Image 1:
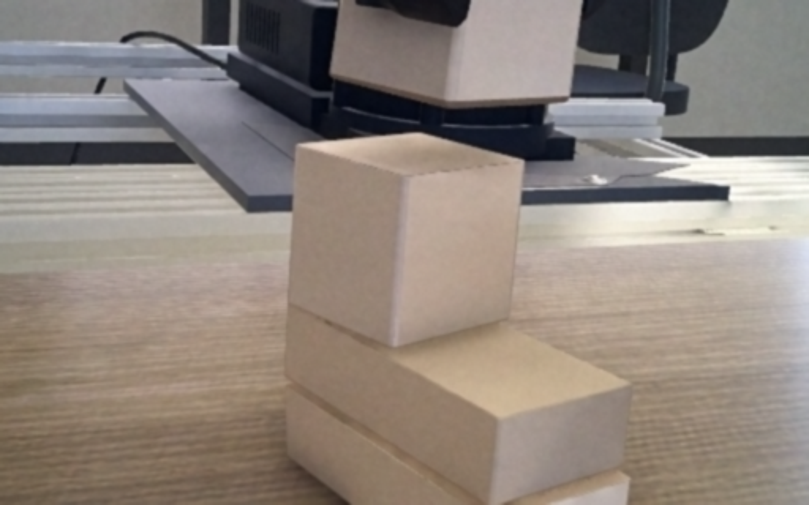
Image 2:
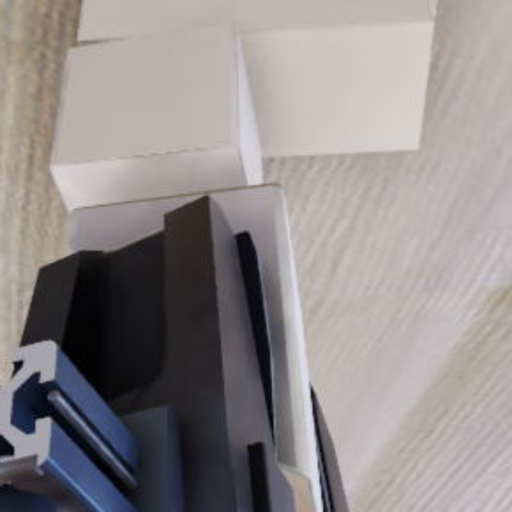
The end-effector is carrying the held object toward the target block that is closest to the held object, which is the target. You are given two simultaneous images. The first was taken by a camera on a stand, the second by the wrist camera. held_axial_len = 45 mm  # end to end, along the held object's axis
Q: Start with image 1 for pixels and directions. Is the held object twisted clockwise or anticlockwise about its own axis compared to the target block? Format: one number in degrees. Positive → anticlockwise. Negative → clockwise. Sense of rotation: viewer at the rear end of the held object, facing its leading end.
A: -1
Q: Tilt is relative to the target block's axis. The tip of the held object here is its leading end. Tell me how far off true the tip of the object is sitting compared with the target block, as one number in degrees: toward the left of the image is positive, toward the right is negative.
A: 2°
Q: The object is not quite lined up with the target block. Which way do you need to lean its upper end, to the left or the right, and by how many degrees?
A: To the left, 2°
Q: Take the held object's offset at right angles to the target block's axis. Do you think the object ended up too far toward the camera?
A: Yes
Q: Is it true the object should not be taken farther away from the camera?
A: No
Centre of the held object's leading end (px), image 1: [448, 90]
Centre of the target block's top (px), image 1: [412, 152]
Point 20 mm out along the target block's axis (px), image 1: [420, 38]
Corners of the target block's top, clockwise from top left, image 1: [293, 143], [419, 131], [530, 160], [403, 176]
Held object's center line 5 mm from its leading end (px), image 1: [451, 62]
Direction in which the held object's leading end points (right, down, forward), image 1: [-0.10, 0.96, 0.28]
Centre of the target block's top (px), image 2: [164, 223]
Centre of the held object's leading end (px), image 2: [191, 263]
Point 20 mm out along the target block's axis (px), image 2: [160, 324]
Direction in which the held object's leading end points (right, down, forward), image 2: [-0.03, -0.76, 0.64]
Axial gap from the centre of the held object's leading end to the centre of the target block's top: 12 mm
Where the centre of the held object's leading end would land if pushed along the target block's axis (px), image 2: [192, 207]
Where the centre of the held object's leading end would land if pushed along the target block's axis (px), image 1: [443, 156]
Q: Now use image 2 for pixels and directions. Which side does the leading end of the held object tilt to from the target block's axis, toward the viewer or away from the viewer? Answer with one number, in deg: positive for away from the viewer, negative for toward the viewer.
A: +1
